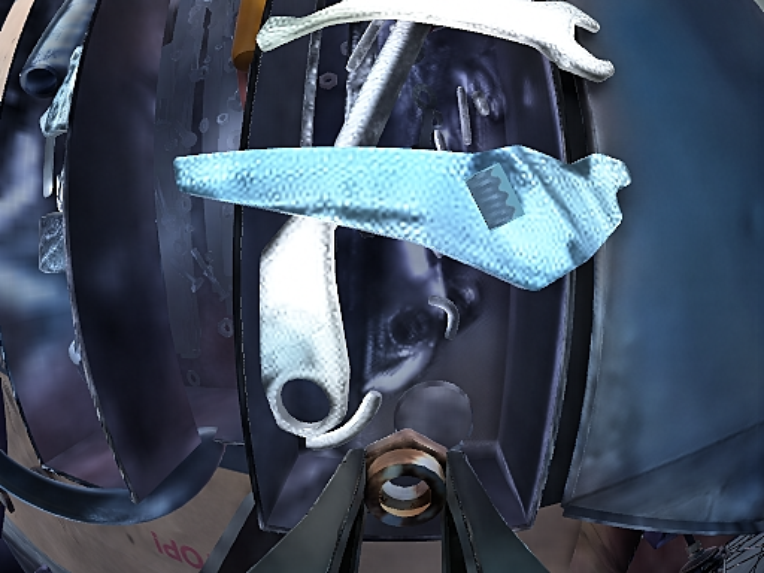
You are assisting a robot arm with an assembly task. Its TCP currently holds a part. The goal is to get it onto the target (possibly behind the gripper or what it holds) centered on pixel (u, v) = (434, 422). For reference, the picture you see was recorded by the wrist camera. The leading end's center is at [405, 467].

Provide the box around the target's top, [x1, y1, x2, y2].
[395, 387, 471, 454]
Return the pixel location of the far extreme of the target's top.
[438, 454]
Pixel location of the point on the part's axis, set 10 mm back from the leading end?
[405, 485]
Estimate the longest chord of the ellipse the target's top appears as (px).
78
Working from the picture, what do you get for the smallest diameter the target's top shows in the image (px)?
66
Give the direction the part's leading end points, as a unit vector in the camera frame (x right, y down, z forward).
[0.07, -0.01, 1.00]
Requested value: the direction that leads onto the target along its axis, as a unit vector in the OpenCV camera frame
[0.03, -0.08, 1.00]
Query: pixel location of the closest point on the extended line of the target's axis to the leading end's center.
[445, 466]
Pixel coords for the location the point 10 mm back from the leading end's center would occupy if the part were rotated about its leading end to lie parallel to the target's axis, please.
[406, 487]
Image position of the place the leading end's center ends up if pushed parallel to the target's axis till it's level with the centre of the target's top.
[403, 422]
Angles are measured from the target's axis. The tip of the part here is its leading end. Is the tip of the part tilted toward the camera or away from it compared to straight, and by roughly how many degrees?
Away from the camera, 4°
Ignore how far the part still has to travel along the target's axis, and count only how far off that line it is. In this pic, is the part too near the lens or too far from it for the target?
Too near
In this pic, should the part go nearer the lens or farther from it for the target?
Farther
